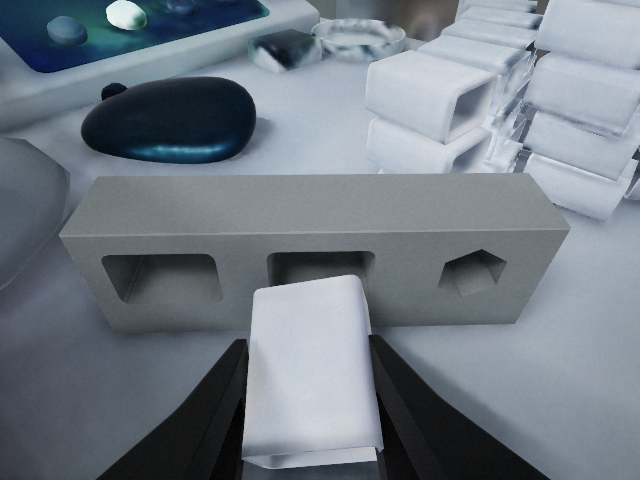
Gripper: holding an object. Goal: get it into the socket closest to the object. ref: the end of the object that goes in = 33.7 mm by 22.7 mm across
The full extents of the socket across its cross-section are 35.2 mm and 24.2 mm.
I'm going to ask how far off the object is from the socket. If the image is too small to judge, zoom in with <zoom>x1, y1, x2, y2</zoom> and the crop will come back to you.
<zoom>170, 160, 460, 450</zoom>
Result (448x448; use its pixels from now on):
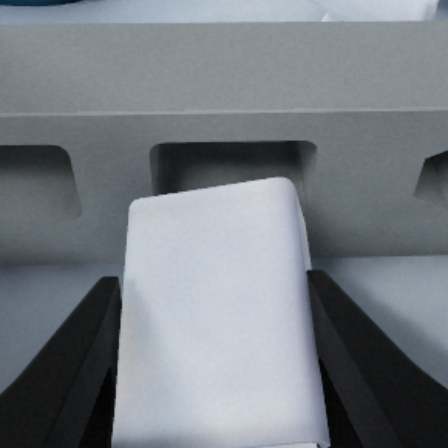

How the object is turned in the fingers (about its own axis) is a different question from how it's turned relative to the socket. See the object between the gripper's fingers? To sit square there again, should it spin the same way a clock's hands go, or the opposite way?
It should spin the same way as a clock's hands, by 14°.

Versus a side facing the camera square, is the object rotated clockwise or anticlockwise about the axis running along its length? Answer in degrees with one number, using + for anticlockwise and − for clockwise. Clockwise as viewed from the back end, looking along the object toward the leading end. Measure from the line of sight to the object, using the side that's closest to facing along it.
+13

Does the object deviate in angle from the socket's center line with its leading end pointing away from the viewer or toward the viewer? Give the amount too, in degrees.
11° toward

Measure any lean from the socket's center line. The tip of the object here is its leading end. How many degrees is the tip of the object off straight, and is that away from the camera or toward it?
11°, toward the camera

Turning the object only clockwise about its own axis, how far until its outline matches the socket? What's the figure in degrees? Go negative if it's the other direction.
+14

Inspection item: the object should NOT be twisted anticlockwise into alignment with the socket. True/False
True

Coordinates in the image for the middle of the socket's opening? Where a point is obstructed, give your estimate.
[233, 181]

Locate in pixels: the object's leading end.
[220, 212]

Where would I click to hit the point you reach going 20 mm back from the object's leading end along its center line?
[223, 306]

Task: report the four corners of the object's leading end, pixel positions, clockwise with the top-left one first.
[125, 198], [291, 172], [306, 224], [160, 245]

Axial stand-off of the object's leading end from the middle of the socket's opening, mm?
8 mm

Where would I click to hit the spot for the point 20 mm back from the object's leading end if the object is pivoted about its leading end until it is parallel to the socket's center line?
[223, 297]

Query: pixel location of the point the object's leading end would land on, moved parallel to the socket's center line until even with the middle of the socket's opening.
[219, 183]
